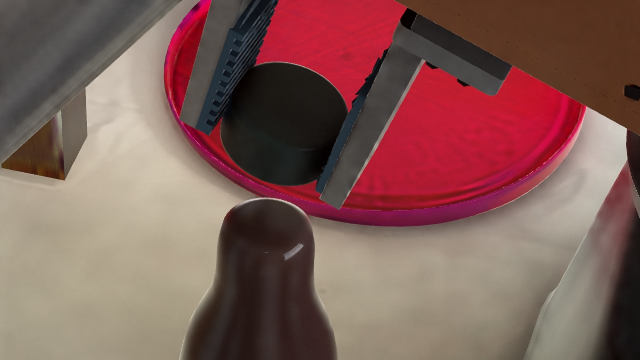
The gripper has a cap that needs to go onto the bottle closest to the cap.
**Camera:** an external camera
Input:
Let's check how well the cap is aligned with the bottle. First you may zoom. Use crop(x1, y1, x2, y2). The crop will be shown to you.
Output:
crop(110, 40, 390, 320)
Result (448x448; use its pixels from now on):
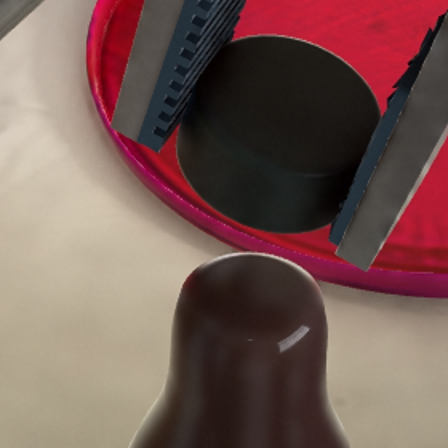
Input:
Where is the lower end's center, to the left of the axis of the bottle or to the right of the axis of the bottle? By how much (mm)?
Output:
right, 1.3 mm
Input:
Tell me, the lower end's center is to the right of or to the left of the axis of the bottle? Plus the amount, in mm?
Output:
right, 1.3 mm
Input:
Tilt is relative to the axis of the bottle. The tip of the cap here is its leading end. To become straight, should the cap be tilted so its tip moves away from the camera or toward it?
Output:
It should be tilted so its tip moves toward the camera.
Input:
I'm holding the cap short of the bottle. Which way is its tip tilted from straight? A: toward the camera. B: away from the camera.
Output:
B
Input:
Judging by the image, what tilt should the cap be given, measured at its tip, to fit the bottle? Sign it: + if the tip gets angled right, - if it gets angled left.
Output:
13°
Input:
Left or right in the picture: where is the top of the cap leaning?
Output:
Right
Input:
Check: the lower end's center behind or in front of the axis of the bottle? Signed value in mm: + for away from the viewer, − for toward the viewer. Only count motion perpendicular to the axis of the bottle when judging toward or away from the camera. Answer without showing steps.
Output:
+2.4
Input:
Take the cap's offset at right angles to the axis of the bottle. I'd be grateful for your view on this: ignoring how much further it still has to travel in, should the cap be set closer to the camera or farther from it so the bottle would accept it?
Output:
closer
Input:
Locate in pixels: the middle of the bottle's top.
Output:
(251, 291)
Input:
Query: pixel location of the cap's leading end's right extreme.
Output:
(358, 183)
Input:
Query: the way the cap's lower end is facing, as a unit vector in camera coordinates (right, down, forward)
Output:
[-0.28, 0.65, 0.71]
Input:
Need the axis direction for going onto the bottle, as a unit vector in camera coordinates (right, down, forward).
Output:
[-0.06, 0.75, 0.66]
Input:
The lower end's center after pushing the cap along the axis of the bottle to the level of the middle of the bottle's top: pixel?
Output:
(259, 282)
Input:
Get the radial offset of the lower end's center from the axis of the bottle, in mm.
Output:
2.8 mm
